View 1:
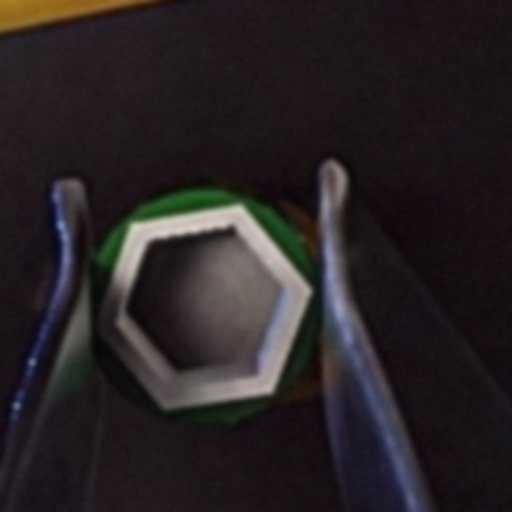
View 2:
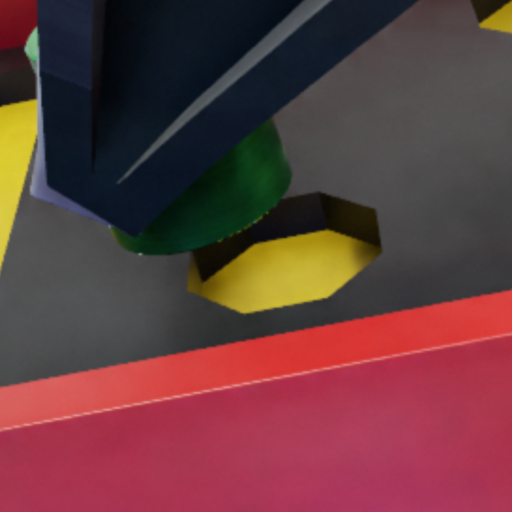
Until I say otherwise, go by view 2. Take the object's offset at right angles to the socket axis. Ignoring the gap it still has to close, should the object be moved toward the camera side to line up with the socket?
No
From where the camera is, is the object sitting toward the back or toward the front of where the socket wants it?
front
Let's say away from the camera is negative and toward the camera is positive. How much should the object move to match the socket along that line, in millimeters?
-3 mm
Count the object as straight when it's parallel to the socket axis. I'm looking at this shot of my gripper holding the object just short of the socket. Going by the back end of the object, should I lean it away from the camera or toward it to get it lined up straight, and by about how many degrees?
Toward the camera, 3.7°
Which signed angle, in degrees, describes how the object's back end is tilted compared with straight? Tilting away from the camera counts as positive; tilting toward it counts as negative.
+3.7°
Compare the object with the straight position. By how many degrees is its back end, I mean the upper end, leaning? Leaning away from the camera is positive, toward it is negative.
+3.7°
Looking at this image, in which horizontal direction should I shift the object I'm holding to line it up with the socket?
To the right.
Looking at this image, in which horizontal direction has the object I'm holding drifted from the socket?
To the left.
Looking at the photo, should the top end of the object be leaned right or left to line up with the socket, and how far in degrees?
Right, 5.5°
